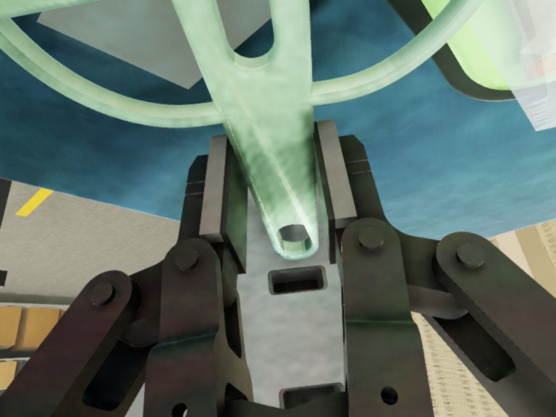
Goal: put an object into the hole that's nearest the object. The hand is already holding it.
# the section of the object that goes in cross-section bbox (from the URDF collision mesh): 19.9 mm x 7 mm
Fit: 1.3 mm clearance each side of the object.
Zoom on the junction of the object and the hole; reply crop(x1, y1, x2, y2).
crop(170, 110, 360, 300)
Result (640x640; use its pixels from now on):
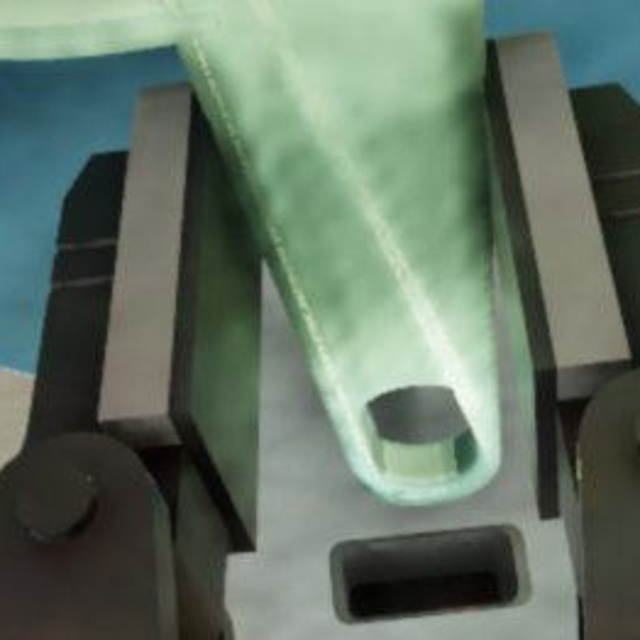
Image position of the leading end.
(429, 484)
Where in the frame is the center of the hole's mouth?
(429, 573)
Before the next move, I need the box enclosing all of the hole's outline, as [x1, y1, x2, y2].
[339, 528, 521, 619]
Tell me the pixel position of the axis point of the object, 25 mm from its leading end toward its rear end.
(411, 374)
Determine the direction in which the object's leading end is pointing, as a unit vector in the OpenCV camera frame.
[0.13, 0.60, 0.79]
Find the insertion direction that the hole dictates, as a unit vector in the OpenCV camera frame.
[0.02, 0.42, 0.91]
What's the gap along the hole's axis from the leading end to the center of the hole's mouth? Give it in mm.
Hard to tell when looking along the axis: about 0 to 9 mm. A look from the side would settle it.
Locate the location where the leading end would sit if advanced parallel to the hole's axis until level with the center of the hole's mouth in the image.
(428, 492)
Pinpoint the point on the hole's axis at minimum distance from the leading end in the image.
(430, 566)
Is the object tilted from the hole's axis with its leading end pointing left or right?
right
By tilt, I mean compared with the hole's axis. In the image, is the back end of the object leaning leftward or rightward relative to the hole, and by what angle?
Leftward, 7°
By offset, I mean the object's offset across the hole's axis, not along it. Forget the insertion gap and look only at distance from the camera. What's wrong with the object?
Too far from the camera.
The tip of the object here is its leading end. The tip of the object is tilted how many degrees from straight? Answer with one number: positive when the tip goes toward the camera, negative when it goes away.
+12°
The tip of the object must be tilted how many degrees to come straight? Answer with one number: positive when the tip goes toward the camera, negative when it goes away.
-12°
